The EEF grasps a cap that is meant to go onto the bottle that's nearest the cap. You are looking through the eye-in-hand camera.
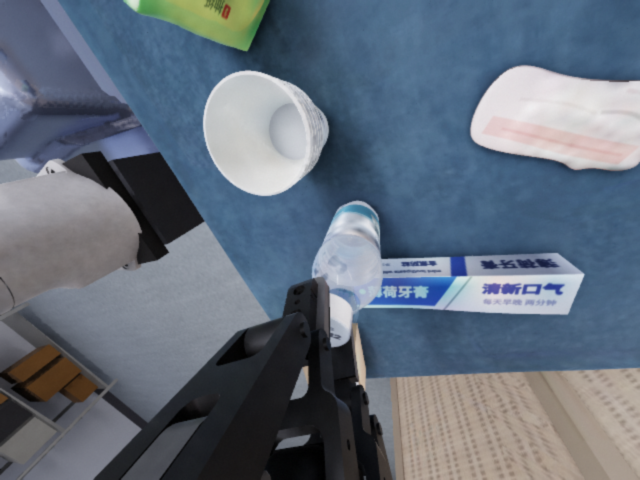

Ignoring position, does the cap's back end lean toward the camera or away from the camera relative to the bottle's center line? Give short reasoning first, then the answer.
If it were straight, the cap would be seen about 46° from end-on
It's seen about 53° from end-on
Its back end leans 53 - 46 = 7° away from the camera, so its leading end points toward the camera
Final answer: away
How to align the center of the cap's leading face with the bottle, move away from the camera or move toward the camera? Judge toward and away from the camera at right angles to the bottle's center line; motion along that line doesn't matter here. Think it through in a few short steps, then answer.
Leading end at (327, 308), bottle at (338, 316)
Gap along the axis ≈ 7.3 mm
Pushed straight on, it lands at (329, 300)
Its miss has a component of 13.3 px toward the camera
Scale that way ≈ 1.13 px/mm
Offset = 13.3 / 1.13 = 11.8 mm
Final answer: away
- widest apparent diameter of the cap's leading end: 51 px
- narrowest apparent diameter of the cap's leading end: 31 px
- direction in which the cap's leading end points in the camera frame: [0.21, -0.57, 0.79]
